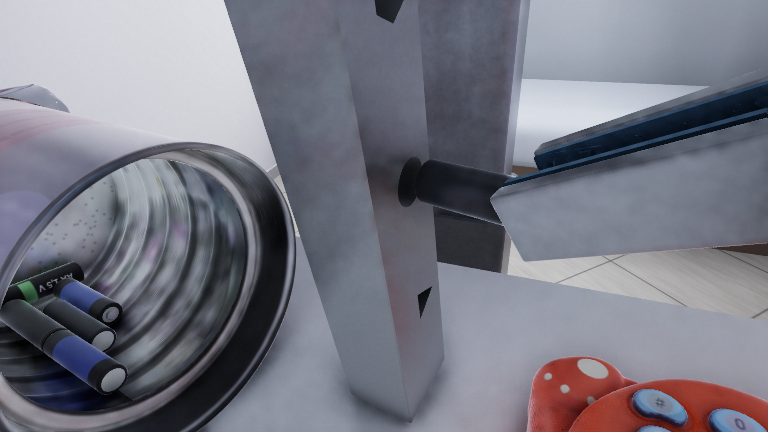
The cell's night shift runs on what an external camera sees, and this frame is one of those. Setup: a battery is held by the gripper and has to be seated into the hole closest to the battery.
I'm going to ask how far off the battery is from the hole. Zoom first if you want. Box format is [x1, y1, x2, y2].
[360, 80, 500, 220]
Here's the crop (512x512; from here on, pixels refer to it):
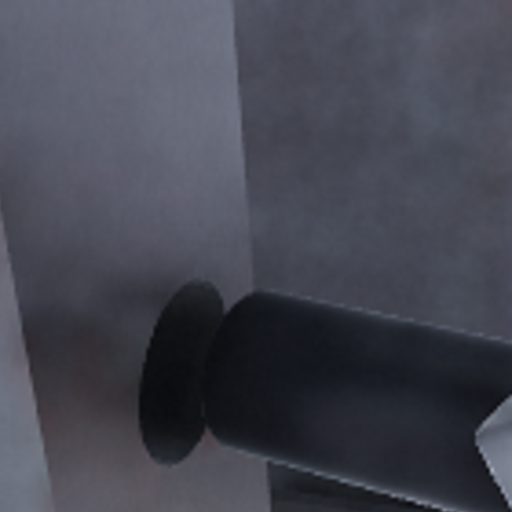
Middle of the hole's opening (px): x=185, y=373
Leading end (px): x=232, y=365
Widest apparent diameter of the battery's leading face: 155 px
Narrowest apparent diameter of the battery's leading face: 81 px
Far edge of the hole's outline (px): x=222, y=380
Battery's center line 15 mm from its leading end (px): x=383, y=403
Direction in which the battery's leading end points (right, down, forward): [-0.78, -0.25, 0.58]
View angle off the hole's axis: 64.9°
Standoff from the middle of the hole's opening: 3 mm
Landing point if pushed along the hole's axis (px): x=203, y=359
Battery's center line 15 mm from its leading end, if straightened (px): x=395, y=398
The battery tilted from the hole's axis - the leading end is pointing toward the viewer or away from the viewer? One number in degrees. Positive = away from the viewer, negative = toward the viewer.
8.3
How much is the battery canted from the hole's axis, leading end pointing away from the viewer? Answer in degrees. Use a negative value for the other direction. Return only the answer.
8.3
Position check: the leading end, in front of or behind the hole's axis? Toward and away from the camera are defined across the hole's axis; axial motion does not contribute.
Behind
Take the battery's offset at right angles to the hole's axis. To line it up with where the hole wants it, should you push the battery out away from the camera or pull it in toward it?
Pull in
